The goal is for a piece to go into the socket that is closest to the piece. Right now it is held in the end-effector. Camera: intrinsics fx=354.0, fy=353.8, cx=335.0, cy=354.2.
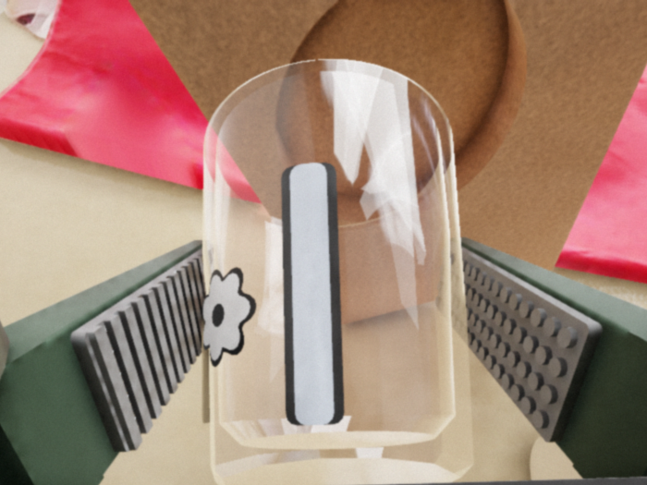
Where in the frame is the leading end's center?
(329, 170)
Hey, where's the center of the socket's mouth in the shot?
(396, 133)
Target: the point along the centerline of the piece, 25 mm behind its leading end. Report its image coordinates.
(331, 251)
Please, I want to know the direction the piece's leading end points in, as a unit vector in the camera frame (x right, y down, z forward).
[-0.03, -0.99, 0.15]
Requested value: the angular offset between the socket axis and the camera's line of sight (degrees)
38 degrees
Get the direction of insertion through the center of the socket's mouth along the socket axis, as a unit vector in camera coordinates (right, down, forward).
[-0.13, -0.91, 0.39]
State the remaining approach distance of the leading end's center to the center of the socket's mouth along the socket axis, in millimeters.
13.2 mm
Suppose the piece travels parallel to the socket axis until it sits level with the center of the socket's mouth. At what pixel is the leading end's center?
(324, 140)
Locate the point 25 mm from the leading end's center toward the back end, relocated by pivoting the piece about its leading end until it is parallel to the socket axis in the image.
(340, 237)
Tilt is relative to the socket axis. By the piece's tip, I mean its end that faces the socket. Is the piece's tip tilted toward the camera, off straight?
Yes.
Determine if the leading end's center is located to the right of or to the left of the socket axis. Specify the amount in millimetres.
left, 21.8 mm
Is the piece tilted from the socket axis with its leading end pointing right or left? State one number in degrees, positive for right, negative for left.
+9
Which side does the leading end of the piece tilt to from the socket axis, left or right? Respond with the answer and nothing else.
right
